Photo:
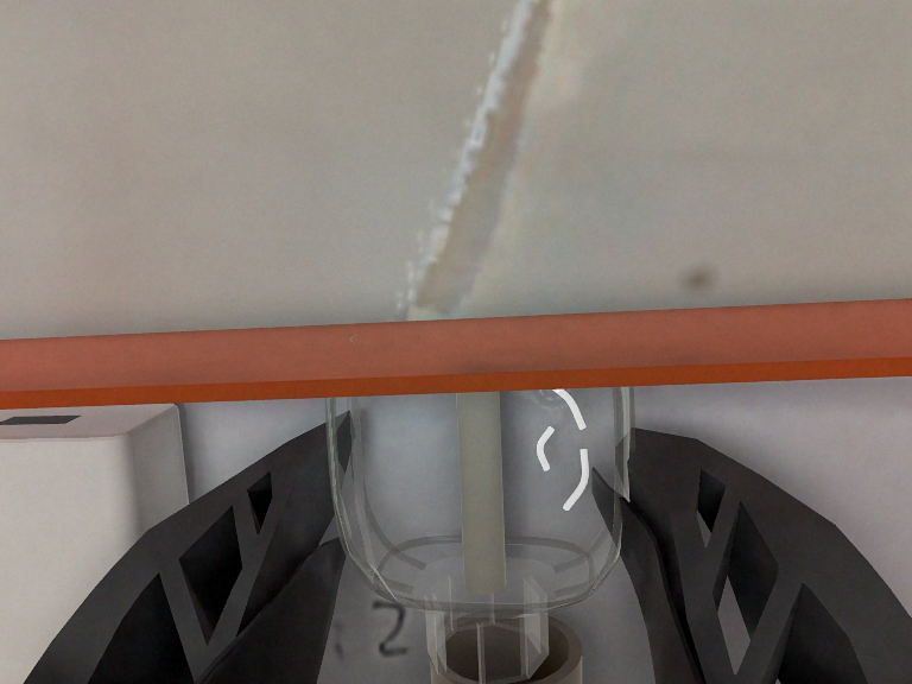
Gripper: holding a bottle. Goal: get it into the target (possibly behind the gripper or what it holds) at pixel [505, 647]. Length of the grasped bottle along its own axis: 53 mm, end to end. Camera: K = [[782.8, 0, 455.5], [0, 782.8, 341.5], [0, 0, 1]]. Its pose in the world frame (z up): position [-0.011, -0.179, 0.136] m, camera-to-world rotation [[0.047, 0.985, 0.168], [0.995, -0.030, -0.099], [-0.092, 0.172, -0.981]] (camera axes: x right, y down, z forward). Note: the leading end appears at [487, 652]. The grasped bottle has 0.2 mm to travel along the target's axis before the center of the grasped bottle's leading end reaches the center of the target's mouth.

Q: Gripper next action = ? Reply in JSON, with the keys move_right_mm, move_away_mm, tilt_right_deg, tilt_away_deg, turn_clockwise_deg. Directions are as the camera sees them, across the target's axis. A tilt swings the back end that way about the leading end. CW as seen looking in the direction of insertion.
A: {"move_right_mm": 2.9, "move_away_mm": 1.6, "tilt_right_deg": 0, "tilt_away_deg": -1, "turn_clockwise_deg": 0}
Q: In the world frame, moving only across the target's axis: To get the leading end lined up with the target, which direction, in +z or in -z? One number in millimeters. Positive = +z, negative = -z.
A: -2
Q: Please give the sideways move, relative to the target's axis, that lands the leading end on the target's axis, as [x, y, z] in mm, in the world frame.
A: [0.0, 2.8, -1.8]
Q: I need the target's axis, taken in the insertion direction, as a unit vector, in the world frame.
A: [1.00, 0.00, 0.00]
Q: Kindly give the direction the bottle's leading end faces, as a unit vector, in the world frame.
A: [1.00, 0.00, 0.01]
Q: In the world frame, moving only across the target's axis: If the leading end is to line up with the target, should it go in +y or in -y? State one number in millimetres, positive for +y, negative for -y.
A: 3
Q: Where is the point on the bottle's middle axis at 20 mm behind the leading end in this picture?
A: [483, 536]
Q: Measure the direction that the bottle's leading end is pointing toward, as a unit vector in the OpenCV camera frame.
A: [0.04, 0.99, 0.16]
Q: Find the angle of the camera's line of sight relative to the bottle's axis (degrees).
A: 59
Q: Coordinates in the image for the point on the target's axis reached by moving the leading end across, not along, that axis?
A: [504, 646]
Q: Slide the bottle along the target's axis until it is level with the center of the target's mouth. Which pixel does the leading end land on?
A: [487, 653]
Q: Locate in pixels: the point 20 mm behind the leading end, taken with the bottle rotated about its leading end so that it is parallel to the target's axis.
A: [482, 537]
